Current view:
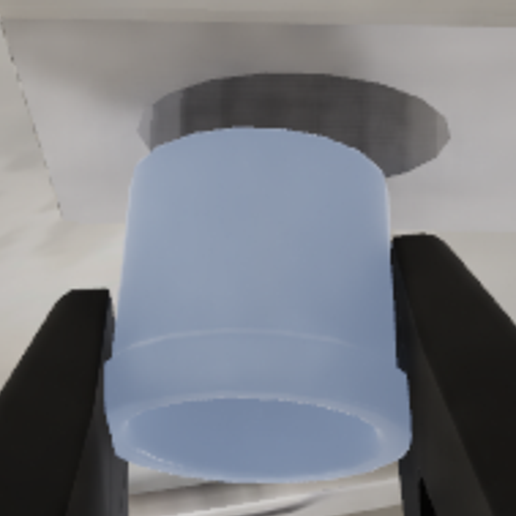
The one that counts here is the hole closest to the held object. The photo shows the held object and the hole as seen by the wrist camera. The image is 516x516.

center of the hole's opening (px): (293, 134)
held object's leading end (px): (258, 180)
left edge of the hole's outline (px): (136, 131)
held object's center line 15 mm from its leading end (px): (252, 407)
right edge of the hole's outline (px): (450, 138)
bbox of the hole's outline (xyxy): [137, 73, 450, 187]
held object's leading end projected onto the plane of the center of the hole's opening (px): (260, 133)
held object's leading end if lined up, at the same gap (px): (292, 181)

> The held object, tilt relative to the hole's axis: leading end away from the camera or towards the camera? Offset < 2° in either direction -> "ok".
away

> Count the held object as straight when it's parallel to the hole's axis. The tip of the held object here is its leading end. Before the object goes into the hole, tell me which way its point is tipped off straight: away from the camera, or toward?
Away
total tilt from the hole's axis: 4°
